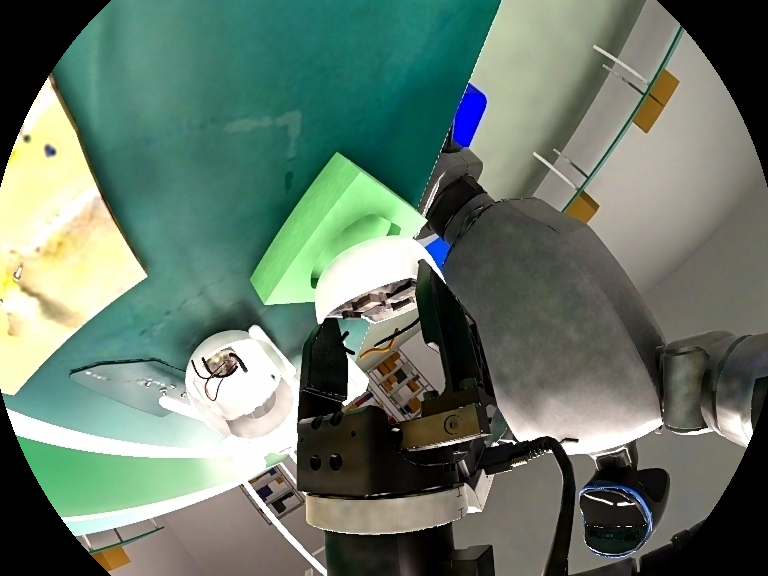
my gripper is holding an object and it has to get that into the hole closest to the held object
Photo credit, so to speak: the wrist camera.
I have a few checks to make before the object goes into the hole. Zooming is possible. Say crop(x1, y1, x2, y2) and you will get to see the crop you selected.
crop(180, 80, 480, 380)
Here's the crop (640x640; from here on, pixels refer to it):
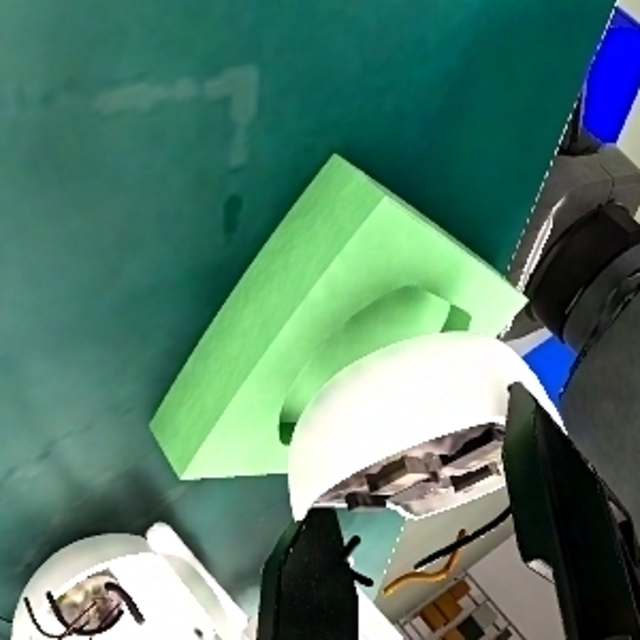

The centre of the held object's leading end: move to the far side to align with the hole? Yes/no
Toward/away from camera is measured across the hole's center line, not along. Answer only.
yes

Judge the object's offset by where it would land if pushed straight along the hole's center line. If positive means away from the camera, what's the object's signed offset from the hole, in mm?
-24.8 mm

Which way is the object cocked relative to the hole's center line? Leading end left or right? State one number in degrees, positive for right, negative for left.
20.4

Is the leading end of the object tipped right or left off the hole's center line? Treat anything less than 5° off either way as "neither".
right

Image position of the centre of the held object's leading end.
(408, 389)

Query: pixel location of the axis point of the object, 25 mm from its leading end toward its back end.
(437, 468)

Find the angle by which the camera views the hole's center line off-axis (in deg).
63.9

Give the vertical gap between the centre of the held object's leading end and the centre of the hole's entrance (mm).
21.4

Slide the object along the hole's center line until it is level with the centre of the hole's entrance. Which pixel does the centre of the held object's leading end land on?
(365, 341)

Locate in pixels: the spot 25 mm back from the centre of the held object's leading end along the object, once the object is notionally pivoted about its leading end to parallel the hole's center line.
(465, 452)
